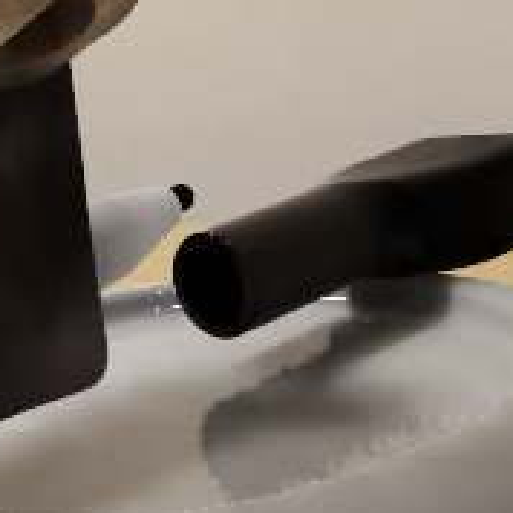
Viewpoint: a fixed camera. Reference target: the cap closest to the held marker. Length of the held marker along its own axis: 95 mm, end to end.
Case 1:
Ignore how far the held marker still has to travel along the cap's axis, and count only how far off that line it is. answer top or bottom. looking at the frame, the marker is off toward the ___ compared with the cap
top

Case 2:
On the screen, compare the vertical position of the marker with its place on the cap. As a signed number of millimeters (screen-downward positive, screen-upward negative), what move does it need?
+8.4 mm

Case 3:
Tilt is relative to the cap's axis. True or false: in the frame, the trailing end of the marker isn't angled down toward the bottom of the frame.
False
